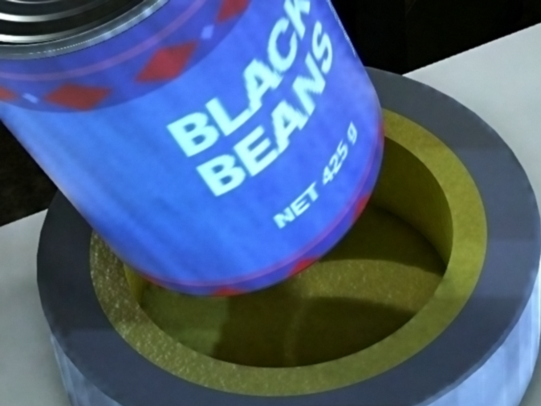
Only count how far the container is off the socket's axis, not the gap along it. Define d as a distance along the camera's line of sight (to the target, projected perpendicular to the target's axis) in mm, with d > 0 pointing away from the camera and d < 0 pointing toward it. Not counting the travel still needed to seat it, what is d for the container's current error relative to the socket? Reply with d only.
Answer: 14.1
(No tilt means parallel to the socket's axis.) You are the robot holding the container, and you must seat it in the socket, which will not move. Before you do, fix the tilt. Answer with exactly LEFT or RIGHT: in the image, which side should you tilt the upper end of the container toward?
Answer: RIGHT
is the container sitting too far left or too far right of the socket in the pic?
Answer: too far left
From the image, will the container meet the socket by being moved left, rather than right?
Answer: No
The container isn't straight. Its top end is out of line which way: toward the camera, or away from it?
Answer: toward
